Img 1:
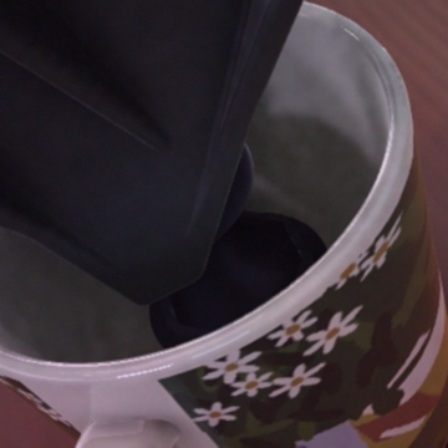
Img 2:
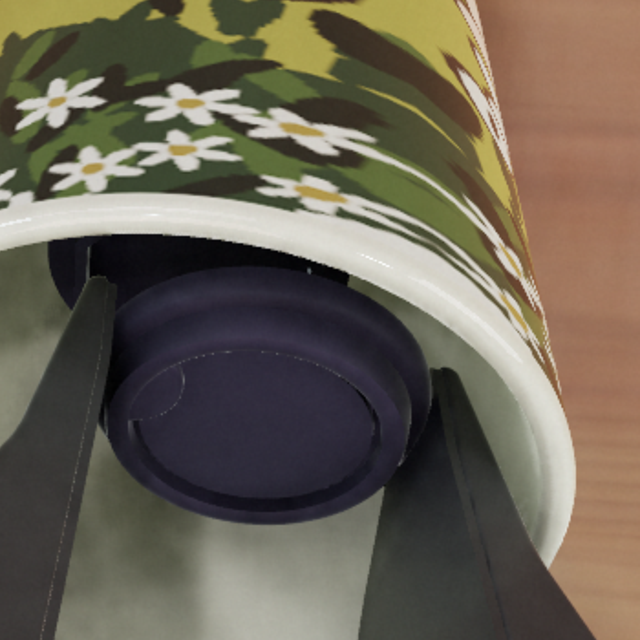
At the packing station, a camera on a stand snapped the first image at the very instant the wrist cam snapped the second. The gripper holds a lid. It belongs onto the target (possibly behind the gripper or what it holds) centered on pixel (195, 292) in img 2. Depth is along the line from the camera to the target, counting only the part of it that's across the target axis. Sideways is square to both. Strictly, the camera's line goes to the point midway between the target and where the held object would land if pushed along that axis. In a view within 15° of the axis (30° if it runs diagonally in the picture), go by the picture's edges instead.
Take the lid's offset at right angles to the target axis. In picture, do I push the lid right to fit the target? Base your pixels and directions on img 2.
No
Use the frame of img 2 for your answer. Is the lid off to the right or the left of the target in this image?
The right
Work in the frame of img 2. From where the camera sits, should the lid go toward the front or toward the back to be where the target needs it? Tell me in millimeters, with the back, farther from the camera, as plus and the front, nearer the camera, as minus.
+5.1 mm
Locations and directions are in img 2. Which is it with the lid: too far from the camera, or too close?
Too close to the camera, 5.1 mm.
